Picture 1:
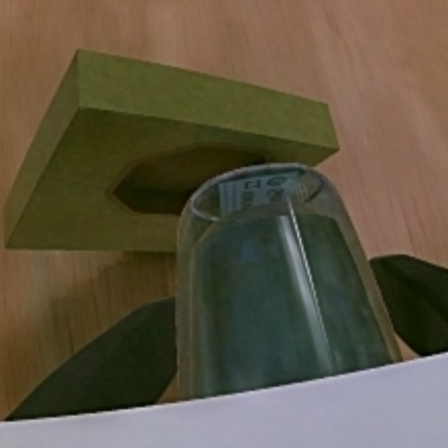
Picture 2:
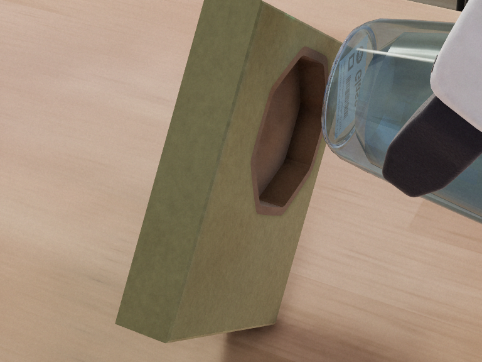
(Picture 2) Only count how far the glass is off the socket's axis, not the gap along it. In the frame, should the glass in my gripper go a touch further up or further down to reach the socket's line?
down
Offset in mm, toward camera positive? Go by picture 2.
-10.5 mm
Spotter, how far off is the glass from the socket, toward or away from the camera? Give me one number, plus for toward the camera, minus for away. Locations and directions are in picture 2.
-10.5 mm
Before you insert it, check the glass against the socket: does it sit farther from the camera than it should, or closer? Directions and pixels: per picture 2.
Farther
